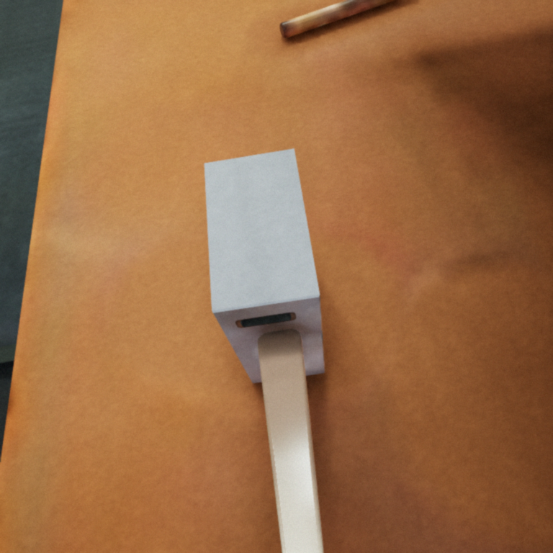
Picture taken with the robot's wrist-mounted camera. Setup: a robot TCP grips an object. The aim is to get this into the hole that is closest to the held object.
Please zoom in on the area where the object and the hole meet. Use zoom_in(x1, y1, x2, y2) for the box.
zoom_in(170, 280, 370, 480)
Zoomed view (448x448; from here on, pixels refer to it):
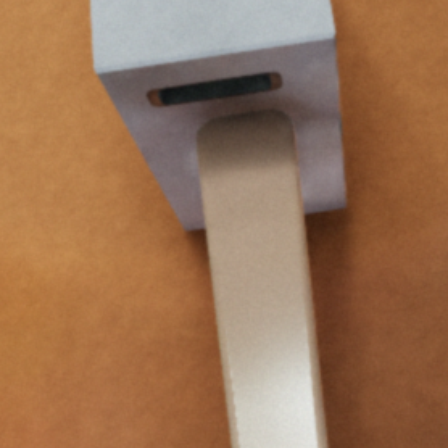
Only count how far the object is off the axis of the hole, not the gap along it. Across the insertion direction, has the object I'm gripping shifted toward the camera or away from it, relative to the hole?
It has shifted away from the camera.
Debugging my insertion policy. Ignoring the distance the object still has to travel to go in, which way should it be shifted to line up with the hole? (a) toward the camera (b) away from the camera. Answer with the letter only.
a
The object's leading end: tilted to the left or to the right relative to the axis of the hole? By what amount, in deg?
right, 1 degree
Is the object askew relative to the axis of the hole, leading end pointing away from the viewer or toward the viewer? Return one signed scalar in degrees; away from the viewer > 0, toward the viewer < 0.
21
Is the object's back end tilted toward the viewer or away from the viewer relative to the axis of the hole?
toward
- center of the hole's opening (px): x=214, y=89
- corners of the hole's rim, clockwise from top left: x=155, y=90, x=269, y=73, x=272, y=88, x=162, y=105
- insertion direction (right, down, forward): [-0.11, -0.87, 0.48]
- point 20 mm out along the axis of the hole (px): x=233, y=259
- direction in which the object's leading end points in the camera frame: [-0.08, -0.64, 0.77]
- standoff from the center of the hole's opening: 2.0 mm
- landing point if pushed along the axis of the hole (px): x=241, y=103
